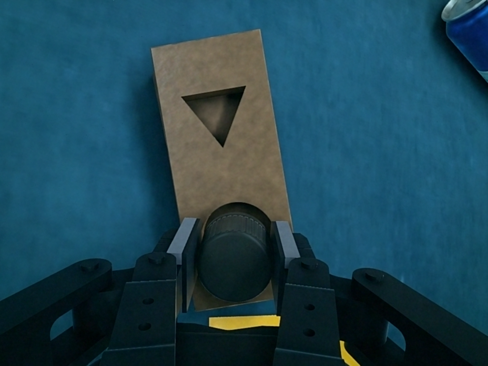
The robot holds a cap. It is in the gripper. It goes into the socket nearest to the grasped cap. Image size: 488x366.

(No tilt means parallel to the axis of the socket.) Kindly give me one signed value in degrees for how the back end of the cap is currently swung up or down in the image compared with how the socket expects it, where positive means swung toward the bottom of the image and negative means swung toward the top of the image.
+14°
